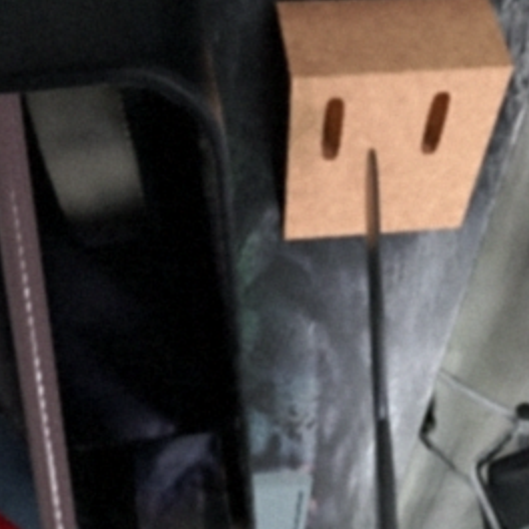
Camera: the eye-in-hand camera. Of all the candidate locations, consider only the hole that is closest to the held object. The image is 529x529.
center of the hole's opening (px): x=332, y=130
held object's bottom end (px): x=369, y=156
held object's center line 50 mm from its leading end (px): x=375, y=277
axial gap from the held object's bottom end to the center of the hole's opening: 25.3 mm
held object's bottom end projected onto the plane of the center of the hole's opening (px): x=357, y=103
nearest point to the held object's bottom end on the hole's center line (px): x=343, y=183
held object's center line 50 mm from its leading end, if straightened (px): x=398, y=275
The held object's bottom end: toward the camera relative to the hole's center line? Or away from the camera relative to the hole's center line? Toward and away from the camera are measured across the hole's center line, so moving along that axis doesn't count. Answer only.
toward
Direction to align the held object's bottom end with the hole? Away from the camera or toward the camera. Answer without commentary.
away
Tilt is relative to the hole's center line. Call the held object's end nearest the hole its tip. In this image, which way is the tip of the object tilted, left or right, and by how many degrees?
Right, 8 degrees
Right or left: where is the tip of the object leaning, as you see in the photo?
right
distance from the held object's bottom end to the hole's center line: 11.6 mm
